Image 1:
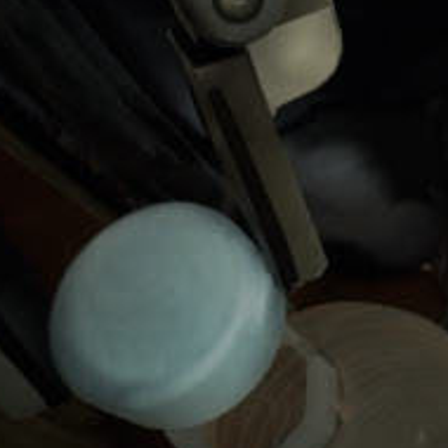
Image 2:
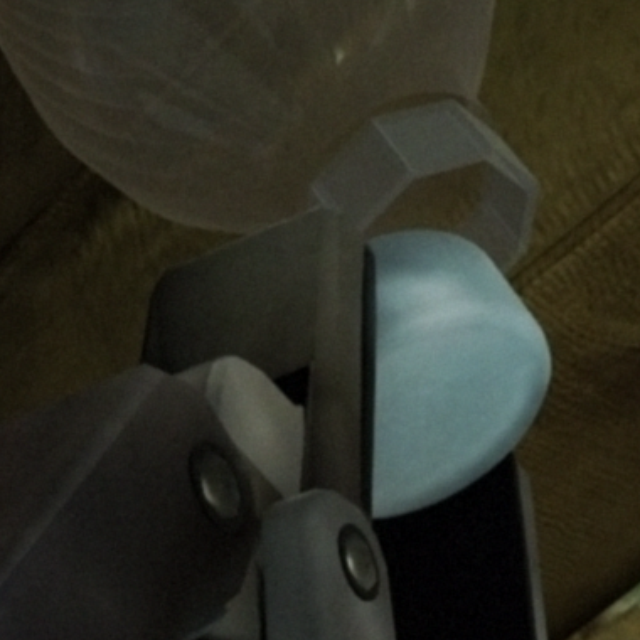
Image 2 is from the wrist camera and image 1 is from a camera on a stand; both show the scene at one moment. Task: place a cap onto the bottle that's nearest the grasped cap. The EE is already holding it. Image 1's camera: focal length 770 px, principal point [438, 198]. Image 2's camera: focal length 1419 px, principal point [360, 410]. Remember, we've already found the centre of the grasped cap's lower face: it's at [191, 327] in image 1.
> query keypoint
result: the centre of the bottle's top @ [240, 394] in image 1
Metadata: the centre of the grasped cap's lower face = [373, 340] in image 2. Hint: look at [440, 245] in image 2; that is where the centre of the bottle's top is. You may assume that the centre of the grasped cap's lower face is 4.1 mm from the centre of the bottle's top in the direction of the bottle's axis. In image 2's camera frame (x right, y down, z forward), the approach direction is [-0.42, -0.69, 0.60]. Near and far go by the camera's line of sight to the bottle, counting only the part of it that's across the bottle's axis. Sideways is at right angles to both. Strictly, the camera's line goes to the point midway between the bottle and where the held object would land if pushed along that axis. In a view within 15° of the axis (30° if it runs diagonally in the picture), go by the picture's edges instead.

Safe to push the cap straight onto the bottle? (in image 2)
No. Move the cap 11.6 mm right and 1.6 mm closer to the camera. Then slide it straight on.
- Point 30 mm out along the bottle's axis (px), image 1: [126, 329]
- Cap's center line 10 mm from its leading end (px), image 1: [156, 303]
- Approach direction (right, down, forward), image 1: [0.20, 0.46, 0.86]
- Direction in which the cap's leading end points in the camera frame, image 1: [0.20, 0.47, 0.86]
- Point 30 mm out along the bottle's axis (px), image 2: [585, 443]
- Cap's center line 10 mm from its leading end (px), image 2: [413, 405]
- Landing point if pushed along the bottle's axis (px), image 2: [357, 315]
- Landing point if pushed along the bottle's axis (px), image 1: [204, 335]
